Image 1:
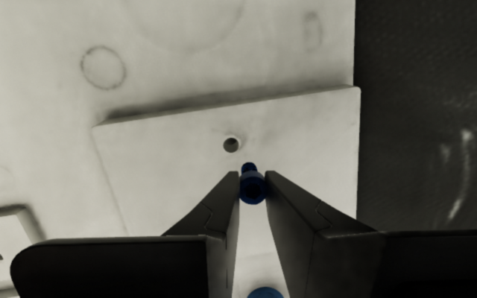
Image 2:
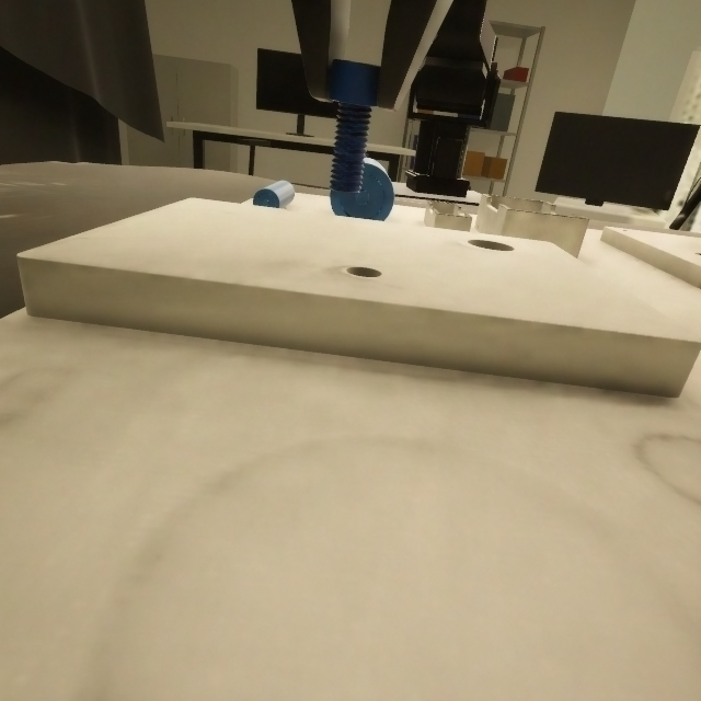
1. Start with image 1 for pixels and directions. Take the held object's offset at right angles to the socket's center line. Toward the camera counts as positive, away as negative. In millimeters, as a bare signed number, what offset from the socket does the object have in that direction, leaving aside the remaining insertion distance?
-8.1

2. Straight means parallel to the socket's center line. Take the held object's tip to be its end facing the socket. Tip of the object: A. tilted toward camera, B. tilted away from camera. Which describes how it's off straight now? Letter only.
B

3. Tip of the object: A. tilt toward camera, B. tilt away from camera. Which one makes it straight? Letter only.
A

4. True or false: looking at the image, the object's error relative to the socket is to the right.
True

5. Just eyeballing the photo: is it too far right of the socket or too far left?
It's too far right.

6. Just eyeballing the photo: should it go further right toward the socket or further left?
It should go further left.
